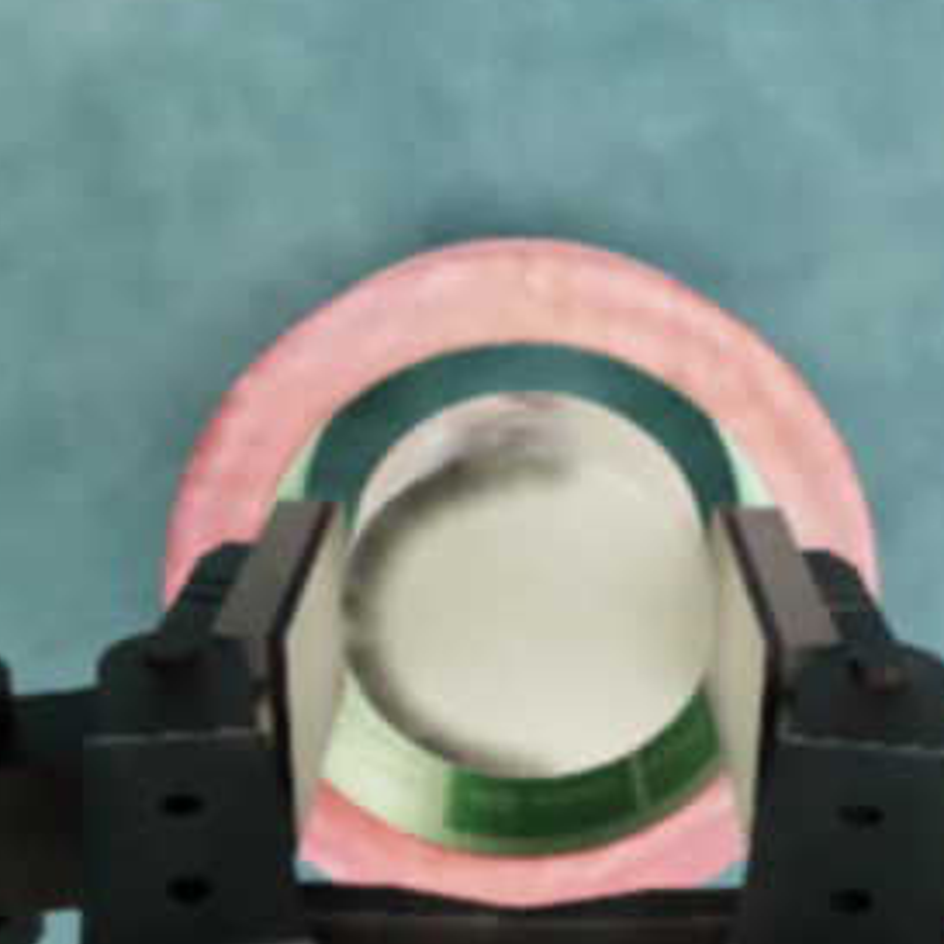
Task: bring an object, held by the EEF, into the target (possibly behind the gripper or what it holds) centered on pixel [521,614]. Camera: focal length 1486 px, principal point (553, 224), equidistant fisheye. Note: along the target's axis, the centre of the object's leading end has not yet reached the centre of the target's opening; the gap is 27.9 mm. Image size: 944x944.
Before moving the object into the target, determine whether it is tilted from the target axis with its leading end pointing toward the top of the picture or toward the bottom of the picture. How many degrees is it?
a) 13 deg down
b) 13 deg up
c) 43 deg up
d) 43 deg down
b
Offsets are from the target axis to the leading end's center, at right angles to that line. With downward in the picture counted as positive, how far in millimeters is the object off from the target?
-16 mm
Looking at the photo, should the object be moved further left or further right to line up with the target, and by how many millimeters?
Further left, 1 mm
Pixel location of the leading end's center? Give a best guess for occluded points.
(527, 550)
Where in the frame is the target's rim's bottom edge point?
(522, 861)
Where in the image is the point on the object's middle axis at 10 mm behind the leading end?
(527, 591)
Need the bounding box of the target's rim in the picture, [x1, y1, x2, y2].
[247, 342, 793, 858]
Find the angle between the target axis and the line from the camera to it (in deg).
16 deg
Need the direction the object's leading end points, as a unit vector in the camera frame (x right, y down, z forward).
[-0.01, -0.25, 0.97]
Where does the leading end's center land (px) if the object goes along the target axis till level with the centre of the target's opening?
(526, 500)
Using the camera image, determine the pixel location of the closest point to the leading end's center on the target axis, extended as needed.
(521, 679)
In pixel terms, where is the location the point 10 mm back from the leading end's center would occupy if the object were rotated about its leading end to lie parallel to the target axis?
(528, 572)
